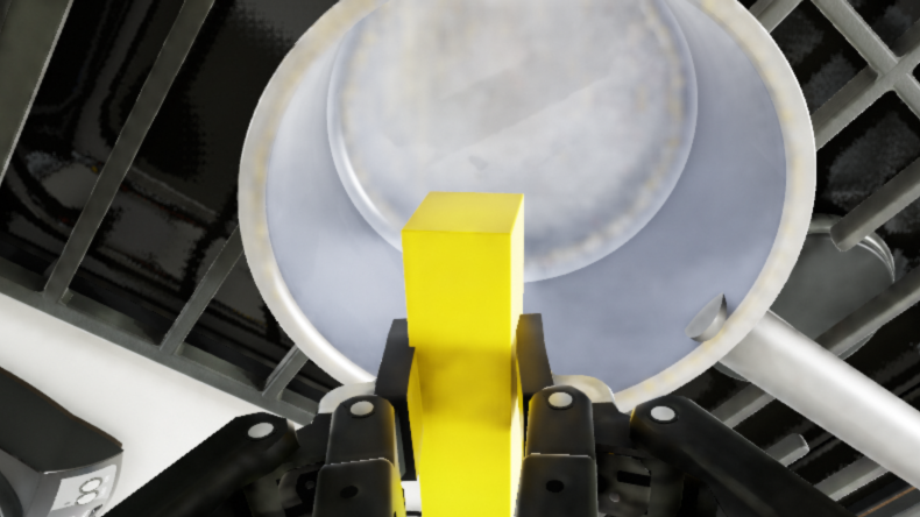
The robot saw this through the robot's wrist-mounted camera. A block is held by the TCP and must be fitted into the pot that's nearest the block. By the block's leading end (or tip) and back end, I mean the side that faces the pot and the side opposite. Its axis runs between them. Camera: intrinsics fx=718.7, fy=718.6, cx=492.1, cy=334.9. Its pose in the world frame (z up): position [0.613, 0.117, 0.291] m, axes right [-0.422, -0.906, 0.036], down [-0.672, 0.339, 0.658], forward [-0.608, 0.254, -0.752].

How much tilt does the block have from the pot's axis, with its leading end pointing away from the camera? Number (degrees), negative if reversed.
14
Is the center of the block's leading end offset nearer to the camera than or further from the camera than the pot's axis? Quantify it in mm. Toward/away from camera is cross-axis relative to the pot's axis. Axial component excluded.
13.5 mm further
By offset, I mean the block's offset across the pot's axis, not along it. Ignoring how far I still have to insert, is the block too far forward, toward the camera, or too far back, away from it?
It's too far back.
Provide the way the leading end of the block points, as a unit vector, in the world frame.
[-0.28, -0.05, -0.96]
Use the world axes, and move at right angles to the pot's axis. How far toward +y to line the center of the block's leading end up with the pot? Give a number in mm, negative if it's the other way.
-19.5
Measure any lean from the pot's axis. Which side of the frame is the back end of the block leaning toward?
Left
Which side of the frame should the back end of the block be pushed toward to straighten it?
Right
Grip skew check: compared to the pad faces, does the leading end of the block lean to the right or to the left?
right
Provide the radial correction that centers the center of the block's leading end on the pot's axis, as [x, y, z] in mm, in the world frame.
[7.0, -19.5, 0.0]
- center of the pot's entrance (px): (529, 246)
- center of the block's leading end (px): (479, 340)
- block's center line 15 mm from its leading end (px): (470, 369)
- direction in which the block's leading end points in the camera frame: [0.13, -0.46, 0.88]
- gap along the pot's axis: 22.7 mm
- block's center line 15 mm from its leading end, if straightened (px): (480, 380)
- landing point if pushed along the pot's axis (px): (477, 289)
